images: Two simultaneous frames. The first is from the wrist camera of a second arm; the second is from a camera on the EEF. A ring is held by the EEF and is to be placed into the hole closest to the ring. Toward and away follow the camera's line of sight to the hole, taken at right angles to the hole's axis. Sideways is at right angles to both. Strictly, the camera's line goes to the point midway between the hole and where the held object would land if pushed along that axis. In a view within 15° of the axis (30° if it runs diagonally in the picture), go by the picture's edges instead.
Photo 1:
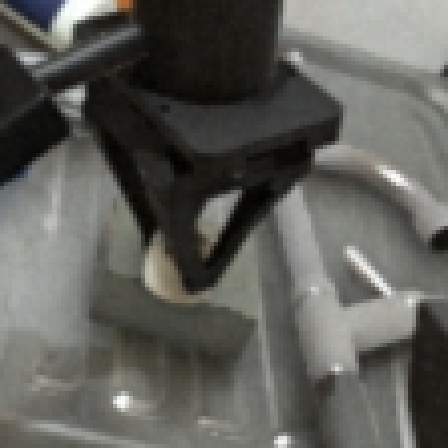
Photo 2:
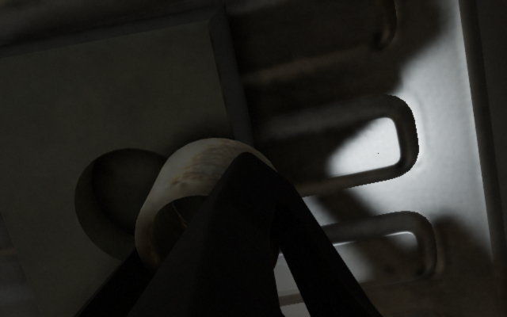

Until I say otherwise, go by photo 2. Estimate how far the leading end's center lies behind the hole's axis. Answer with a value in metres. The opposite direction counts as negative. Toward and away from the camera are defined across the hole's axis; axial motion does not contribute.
-0.0137
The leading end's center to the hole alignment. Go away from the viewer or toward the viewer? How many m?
away, 0.0137 m
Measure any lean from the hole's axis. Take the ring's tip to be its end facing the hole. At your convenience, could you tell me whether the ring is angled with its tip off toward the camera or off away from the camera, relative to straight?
Toward
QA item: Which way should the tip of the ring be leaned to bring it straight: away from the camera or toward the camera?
The tip should be leaned 6° away from the camera.
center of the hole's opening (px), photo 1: (173, 253)
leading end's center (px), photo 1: (176, 281)
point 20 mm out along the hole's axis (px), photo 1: (188, 218)
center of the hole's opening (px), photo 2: (138, 209)
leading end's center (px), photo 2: (221, 193)
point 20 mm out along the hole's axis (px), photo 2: (112, 253)
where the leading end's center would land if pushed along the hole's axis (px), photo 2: (222, 190)
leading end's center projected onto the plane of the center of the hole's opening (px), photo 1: (175, 284)
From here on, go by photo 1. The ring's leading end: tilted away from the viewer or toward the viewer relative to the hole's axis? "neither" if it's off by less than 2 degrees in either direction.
neither
